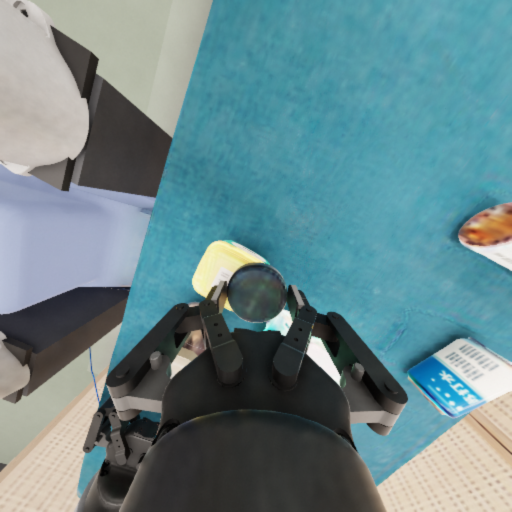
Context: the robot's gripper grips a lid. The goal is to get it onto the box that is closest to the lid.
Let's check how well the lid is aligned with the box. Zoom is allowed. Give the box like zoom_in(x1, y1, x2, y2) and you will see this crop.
zoom_in(140, 160, 370, 390)
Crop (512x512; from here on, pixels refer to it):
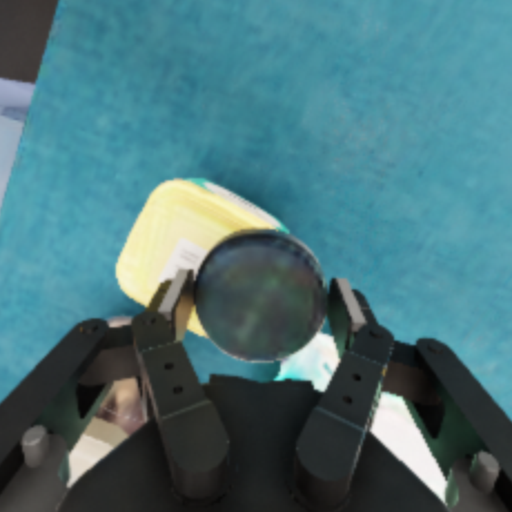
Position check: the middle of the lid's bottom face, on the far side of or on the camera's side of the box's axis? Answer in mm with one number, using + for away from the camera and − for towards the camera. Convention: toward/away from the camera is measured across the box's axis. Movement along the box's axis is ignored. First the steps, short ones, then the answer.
Leading end at (259, 290), box at (207, 276)
Gap along the axis ≈ 2.0 mm
Pushed straight on, it lands at (259, 288)
Its miss has a component of 1.7 px away from the camera
Scale that way ≈ 1.76 px/mm
Offset = 1.7 / 1.76 = 1.0 mm
So: 1.0
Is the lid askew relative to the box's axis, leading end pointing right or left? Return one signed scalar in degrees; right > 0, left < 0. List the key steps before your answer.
Leading end at (259, 290)
10 mm back along its center line: (259, 299)
If it were straight, that would be at (259, 300)
The difference has a component of 0.1 px right
At about 2.06 px/mm, that's 0.1 / 2.06 = 0.0 mm
Its rear end leans asin(0.0 / 10) = 0° that way
So: 0
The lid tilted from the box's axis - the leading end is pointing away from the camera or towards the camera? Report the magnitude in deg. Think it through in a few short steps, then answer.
If it were straight, the lid would be seen about 28° from end-on
It's seen about 27° from end-on
Its rear end leans 28 - 27 = 1° towards the camera, so its leading end points away from the camera
So: Away, 1°
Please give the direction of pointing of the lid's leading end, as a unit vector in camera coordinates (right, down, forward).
[0.02, -0.24, 0.97]
